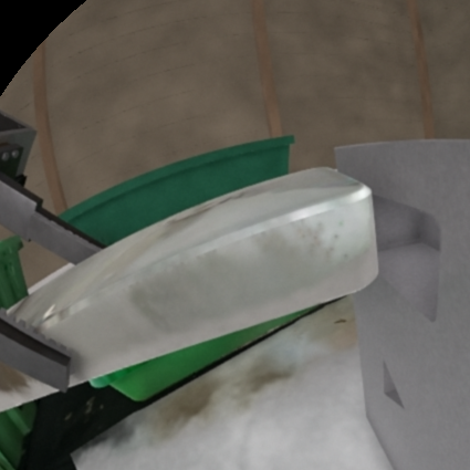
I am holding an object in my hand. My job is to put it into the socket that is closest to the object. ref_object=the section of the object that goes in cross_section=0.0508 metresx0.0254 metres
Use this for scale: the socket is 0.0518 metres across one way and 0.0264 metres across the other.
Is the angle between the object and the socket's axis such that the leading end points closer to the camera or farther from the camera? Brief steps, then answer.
If it were straight, the object would be seen about 71° from end-on
It's seen about 74° from end-on
Its back end leans 74 - 71 = 3° farther from the camera, so its leading end points closer to the camera
Answer: Closer

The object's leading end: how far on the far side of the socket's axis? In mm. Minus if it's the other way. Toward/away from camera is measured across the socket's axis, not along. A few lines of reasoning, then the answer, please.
Leading end at (353, 212), socket at (385, 241)
Gap along the axis ≈ 4.7 mm
Pushed straight in, it lands at (367, 209)
Its miss has a component of 11.7 px farther from the camera
Scale that way ≈ 1.29 px/mm
Offset = 11.7 / 1.29 = 9.1 mm
Answer: 9.1

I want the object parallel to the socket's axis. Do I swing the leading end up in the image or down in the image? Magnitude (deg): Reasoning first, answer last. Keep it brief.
Leading end at (353, 212)
50 mm back along its center line: (197, 258)
If it were straight, that would be at (193, 253)
The difference has a component of 5.6 px down in the image
At about 3.3 px/mm, that's 5.6 / 3.3 = 1.7 mm
Its back end leans asin(1.7 / 50) = 2° that way, so its leading end points up in the image
Answer: 2 deg down

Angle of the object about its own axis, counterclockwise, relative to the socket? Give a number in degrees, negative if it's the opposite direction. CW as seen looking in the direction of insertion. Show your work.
Across its leading end, its midline runs from (348, 173) to (357, 247)
Matched to the socket, that would run from (346, 172) to (359, 249)
So it's rolled about 6° clockwise
Answer: -6

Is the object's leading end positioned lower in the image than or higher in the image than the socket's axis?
Higher

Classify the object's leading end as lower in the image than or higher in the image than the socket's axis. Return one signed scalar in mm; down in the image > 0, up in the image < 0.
-10.7
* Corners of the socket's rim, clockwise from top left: (349, 187), (440, 217), (435, 326), (357, 255)
